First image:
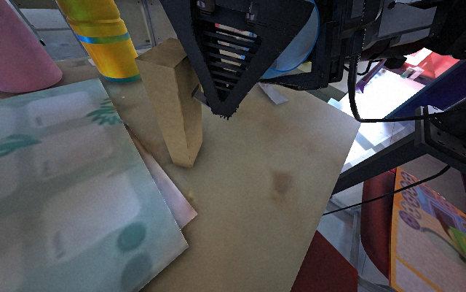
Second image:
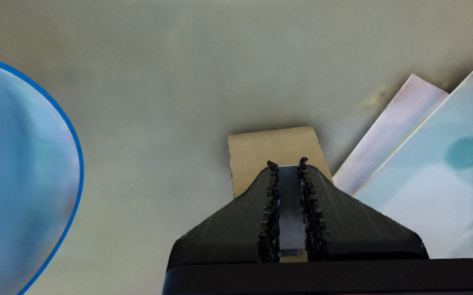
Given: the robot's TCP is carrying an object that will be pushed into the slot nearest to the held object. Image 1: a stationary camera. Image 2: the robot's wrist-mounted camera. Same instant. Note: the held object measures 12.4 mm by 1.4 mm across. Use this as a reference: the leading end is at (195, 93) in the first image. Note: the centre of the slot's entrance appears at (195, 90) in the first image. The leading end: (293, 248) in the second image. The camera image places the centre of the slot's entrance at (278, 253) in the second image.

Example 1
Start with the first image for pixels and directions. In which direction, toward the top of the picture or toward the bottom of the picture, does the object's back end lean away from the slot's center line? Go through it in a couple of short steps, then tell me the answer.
Leading end at (195, 93)
10 mm back along its center line: (206, 100)
If it were straight, that would be at (207, 96)
The difference has a component of 4.5 px toward the bottom of the picture
At about 1.24 px/mm, that's 4.5 / 1.24 = 3.6 mm
Its back end leans asin(3.6 / 10) = 21° that way, so its leading end points toward the top of the picture
Answer: down

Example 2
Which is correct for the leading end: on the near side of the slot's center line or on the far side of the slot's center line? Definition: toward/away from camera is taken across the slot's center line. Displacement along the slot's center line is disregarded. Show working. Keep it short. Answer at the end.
The first image: leading end at (195, 93), slot at (195, 90)
The second image: leading end at (293, 248), slot at (278, 253)
Let g be the gap along the axis, d the offset away from the first image's camera, and s the offset downward in the first image
s ≈ 2.3 mm
In the first image it looks 0.7 mm out along the axis: 0.95 g + 0.31 d = 0.7
In the second image it looks 5.4 mm across the axis (right is positive): -0.87 d + 0.49 s = 5.4
Solving: g = 2.3 mm, d = -4.9 mm
Answer: near side

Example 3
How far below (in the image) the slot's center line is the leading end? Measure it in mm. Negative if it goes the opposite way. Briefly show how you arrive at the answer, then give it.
Leading end at (195, 93), slot at (195, 90)
Gap along the axis ≈ 2.4 mm
Pushed straight in, it lands at (193, 92)
Its miss has a component of 2.9 px toward the bottom of the picture
Scale that way ≈ 1.25 px/mm
Offset = 2.9 / 1.25 = 2.3 mm
Answer: 2.3

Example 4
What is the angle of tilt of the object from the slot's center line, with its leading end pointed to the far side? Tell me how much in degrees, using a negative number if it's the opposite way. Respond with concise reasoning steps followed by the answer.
If it were straight, the object would be seen about 72° from end-on
It's seen about 84° from end-on
Its back end leans 84 - 72 = 12° to the far side, so its leading end points to the near side
Answer: -12
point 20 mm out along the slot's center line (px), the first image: (217, 96)
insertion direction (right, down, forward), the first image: [-0.97, -0.23, -0.01]
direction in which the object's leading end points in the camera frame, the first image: [-0.82, -0.49, -0.30]
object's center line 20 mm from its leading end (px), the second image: (290, 195)
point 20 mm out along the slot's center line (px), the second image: (275, 212)
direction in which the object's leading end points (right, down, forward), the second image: [0.07, 0.99, 0.16]
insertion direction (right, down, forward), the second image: [0.09, 0.83, 0.54]
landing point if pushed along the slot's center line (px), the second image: (293, 253)
